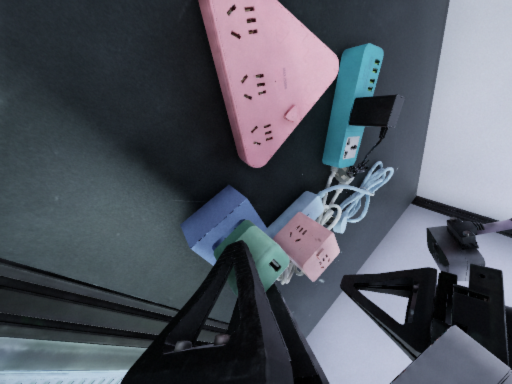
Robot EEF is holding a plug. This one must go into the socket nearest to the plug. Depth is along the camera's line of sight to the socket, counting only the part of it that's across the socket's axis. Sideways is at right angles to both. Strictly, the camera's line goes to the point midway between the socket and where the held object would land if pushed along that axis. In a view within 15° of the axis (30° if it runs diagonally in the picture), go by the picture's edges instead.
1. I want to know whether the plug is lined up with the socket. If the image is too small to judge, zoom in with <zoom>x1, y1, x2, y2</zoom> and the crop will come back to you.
<zoom>130, 150, 280, 300</zoom>
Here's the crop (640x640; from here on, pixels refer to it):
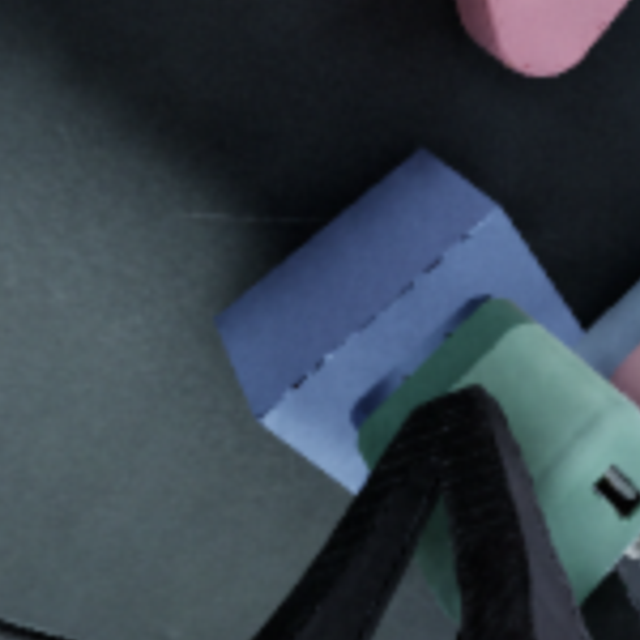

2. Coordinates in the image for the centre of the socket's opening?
x=445, y=381

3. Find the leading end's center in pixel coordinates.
x=430, y=359

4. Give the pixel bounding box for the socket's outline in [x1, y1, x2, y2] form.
[339, 285, 535, 473]

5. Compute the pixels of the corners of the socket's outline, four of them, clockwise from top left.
x=339, y=416, x=485, y=285, x=535, y=351, x=406, y=473

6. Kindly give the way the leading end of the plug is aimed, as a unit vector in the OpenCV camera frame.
[-0.50, -0.26, 0.83]

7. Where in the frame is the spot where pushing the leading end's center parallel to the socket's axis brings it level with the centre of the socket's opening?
x=404, y=326

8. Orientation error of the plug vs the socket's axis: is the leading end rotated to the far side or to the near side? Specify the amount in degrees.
far side, 7°

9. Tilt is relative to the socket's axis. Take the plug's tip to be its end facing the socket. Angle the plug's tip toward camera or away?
toward

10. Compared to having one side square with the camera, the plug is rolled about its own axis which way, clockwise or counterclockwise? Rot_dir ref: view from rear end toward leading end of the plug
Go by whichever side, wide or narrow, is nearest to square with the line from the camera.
counterclockwise

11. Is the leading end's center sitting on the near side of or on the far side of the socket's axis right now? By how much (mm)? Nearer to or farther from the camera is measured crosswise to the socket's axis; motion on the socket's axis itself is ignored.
near side, 23 mm

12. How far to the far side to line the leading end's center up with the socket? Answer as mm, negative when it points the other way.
+23
